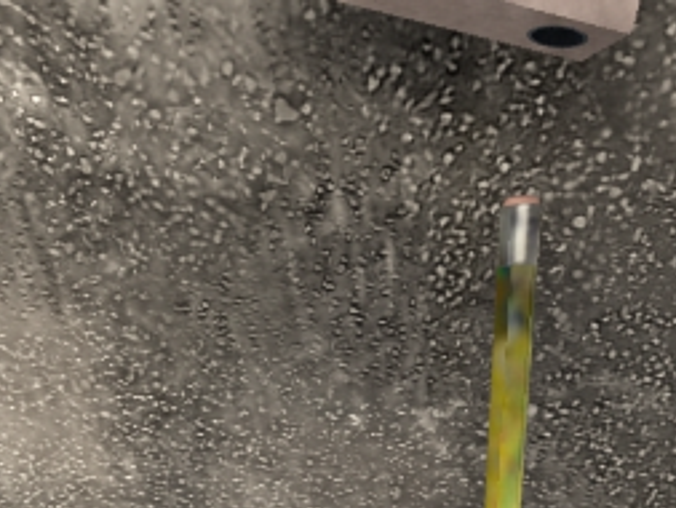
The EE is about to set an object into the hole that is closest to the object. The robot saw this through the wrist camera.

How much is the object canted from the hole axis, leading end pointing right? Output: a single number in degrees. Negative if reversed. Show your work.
Leading end at [519, 197]
50 mm back along its center line: [502, 469]
If it were straight, that would be at [460, 465]
The difference has a component of 42.0 px right
At about 4.71 px/mm, that's 42.0 / 4.71 = 8.9 mm
Its rear end leans asin(8.9 / 50) = 10° that way, so its leading end points left
So: -10

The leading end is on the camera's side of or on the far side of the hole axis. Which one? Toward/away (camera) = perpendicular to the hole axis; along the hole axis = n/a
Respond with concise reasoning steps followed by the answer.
Leading end at [519, 197], hole at [557, 37]
Gap along the axis ≈ 22.7 mm
Pushed straight in, it lands at [552, 46]
Its miss has a component of 9.6 px away from the camera
Scale that way ≈ 2.18 px/mm
Offset = 9.6 / 2.18 = 4.4 mm
So: Far side
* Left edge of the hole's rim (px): [531, 34]
